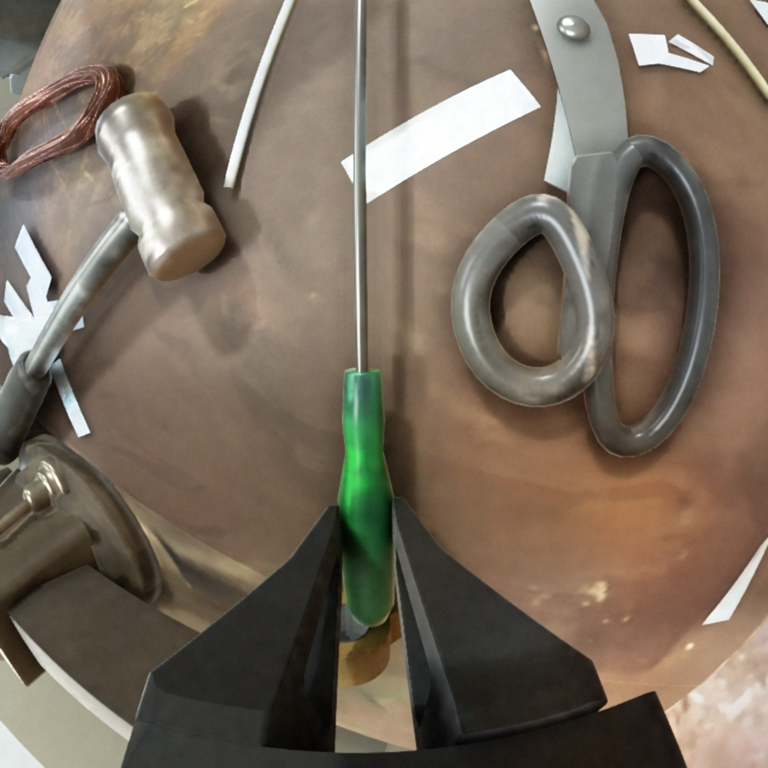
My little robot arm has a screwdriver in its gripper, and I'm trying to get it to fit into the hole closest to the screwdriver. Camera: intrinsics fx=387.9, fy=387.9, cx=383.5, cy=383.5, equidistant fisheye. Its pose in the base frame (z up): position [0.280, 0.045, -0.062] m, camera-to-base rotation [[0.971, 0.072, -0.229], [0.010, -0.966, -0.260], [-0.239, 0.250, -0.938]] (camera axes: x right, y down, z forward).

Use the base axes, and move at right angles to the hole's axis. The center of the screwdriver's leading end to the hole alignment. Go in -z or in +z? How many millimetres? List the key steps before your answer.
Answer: Move right ≈ -9.6 mm, along [0.95, 0.00, -0.32]
Move away from the camera ≈ -1.9 mm, along [-0.32, 0.00, -0.95]
z: -9.6 × -0.32 + -1.9 × -0.95 = 4.9 mm
Answer: +z, 4.9 mm
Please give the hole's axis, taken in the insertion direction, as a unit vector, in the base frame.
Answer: [0.00, -1.00, 0.00]
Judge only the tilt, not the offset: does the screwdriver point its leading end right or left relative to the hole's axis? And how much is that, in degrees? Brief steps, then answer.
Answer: Leading end at [370, 615]
50 mm back along its center line: [366, 505]
If it were straight, that would be at [369, 505]
The difference has a component of 3.0 px left
At about 3.39 px/mm, that's 3.0 / 3.39 = 0.9 mm
Its rear end leans asin(0.9 / 50) = 1° that way, so its leading end points right
Answer: right, 1 degree
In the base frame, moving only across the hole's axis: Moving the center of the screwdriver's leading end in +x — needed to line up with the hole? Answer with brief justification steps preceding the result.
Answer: Move right ≈ -9.6 mm, along [0.95, 0.00, -0.32]
Move away from the camera ≈ -1.9 mm, along [-0.32, 0.00, -0.95]
x: -9.6 × 0.95 + -1.9 × -0.32 = -8.5 mm
Answer: no
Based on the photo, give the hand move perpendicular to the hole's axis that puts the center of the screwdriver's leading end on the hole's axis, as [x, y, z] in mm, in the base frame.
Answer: [-8.4, 0.0, 4.9]
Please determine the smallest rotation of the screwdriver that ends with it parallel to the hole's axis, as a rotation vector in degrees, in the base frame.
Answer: [0, 0, -1]
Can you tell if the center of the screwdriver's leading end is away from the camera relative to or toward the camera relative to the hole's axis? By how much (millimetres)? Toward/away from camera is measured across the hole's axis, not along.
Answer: away, 1.9 mm
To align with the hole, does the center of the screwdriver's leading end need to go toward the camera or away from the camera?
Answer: toward
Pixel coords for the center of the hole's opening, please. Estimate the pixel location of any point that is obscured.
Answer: [344, 622]
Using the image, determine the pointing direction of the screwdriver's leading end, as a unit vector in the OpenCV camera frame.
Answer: [0.01, 0.97, 0.26]
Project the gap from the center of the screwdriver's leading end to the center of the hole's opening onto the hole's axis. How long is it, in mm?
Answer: 1.3 mm
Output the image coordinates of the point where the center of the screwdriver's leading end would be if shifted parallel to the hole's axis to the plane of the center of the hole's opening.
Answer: [370, 618]
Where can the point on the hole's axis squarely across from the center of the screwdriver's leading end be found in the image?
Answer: [344, 620]
